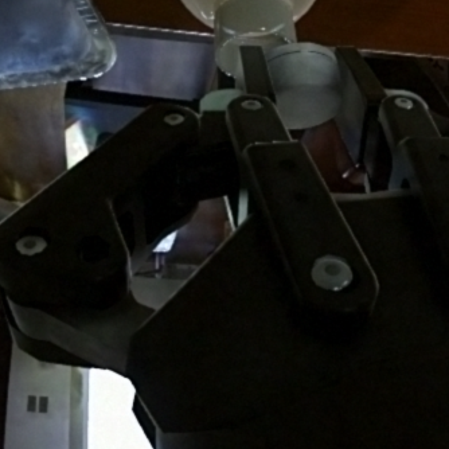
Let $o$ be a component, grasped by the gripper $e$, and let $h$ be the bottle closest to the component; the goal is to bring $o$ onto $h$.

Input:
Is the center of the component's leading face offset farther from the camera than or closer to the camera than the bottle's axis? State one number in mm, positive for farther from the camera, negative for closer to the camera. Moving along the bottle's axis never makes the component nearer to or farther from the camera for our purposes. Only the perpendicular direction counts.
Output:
6.2
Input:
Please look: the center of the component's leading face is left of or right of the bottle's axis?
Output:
right
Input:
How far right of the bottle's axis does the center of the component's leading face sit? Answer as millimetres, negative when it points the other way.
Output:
11.8
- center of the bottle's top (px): (256, 56)
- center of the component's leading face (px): (295, 68)
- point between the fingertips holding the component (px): (295, 71)
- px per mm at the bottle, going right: 3.2
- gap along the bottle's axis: 1.8 mm
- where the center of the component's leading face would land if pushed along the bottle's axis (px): (295, 64)
